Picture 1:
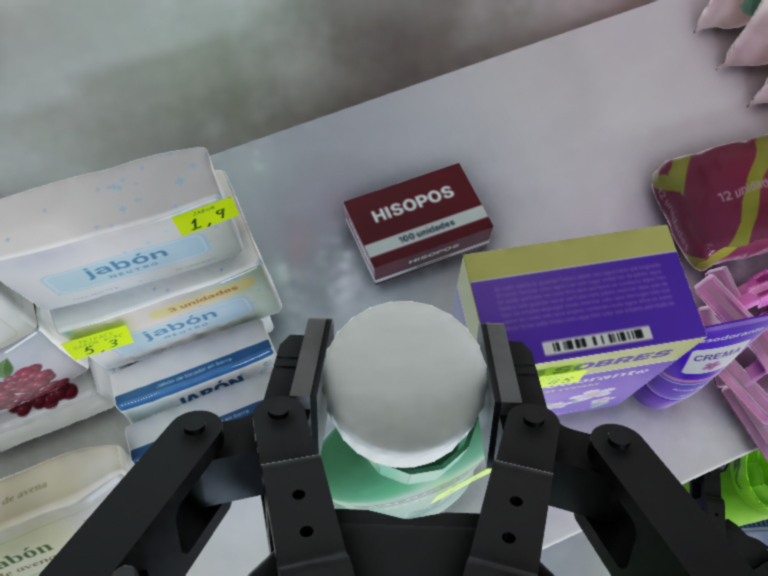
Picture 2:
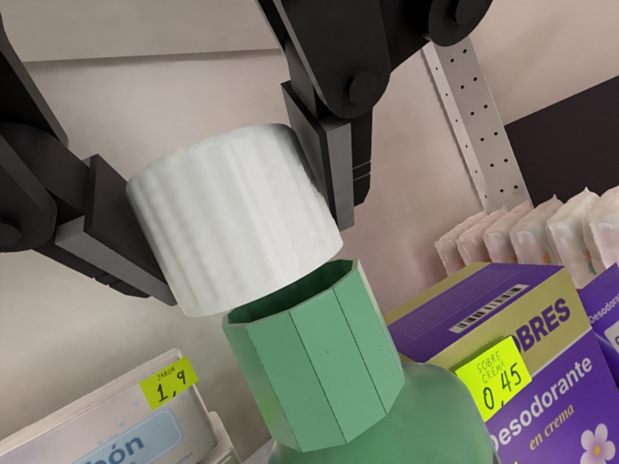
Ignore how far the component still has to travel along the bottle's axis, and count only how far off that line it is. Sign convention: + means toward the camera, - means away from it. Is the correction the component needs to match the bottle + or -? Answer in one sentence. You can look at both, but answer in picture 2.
The correction is +.
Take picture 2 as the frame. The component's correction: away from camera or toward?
Toward the camera.
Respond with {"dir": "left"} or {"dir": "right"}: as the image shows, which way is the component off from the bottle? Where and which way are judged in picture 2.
{"dir": "left"}
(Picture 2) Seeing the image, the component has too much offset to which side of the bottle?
The left
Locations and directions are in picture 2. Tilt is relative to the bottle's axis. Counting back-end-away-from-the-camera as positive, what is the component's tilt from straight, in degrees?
-4 degrees
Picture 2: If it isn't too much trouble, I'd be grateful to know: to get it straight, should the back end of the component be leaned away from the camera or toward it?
Away
